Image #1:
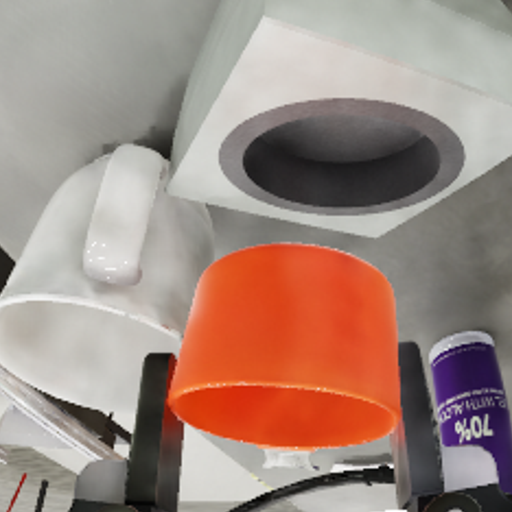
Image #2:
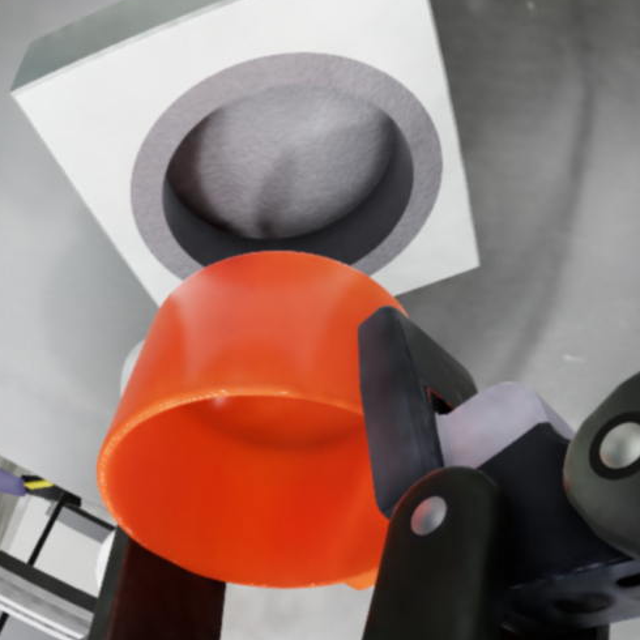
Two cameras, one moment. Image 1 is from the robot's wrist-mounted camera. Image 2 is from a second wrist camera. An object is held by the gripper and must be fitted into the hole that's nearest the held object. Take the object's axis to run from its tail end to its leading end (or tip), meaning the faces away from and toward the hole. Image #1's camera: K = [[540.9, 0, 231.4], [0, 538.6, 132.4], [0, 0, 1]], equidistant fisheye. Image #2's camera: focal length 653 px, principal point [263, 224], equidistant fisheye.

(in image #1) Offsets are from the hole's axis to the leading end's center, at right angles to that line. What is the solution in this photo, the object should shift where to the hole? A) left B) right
B
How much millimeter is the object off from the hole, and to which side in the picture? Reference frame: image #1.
11 mm to the left
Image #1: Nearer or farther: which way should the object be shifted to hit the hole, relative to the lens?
Nearer
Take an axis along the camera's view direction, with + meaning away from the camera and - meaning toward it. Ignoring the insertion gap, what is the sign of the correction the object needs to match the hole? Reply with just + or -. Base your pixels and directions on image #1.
-
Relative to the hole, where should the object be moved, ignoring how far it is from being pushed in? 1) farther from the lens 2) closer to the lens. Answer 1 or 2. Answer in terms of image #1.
2
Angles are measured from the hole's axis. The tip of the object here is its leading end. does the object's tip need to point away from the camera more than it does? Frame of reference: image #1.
no
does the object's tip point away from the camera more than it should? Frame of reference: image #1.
yes
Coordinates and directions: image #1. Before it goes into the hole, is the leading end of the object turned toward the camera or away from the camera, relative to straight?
away
